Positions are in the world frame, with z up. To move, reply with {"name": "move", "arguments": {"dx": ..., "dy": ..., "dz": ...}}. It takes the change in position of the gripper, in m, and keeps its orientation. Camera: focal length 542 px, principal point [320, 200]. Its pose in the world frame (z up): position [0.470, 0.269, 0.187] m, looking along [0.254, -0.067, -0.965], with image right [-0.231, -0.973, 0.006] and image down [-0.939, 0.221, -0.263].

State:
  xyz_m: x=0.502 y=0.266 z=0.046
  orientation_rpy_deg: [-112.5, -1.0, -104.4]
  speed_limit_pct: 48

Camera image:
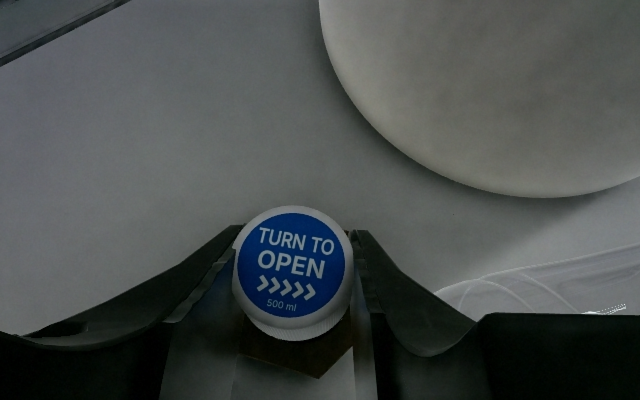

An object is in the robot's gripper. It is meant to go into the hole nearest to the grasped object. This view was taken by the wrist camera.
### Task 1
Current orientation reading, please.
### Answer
[-112.5, -1.0, -104.4]
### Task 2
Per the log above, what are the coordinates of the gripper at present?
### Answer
x=0.502 y=0.266 z=0.046
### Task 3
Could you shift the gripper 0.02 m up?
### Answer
{"name": "move", "arguments": {"dx": 0.000, "dy": 0.000, "dz": 0.020}}
